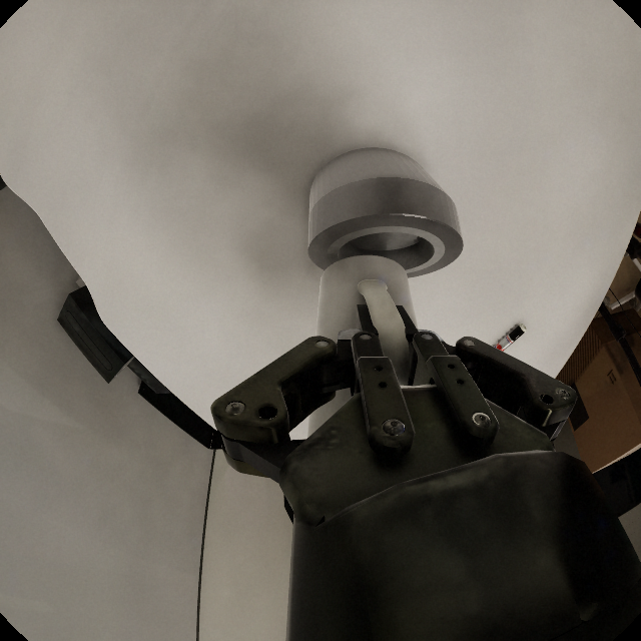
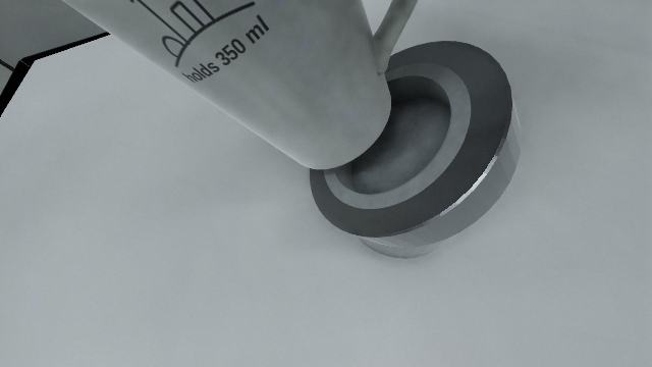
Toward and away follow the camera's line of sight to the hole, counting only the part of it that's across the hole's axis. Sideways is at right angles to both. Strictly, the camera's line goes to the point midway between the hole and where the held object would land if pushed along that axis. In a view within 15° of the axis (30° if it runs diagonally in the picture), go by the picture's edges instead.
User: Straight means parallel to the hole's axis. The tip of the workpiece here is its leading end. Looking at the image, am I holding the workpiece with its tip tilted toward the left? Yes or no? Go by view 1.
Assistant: Yes
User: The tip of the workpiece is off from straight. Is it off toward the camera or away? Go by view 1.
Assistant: away
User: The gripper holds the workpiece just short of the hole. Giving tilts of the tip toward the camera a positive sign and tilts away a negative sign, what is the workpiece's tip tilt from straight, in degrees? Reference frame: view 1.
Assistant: -12°
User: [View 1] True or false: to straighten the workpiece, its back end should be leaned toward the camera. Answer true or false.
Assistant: false
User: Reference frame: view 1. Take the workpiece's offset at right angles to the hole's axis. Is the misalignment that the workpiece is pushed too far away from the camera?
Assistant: Yes
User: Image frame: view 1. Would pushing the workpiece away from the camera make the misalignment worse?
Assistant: Yes
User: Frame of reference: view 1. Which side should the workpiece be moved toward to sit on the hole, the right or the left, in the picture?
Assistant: right
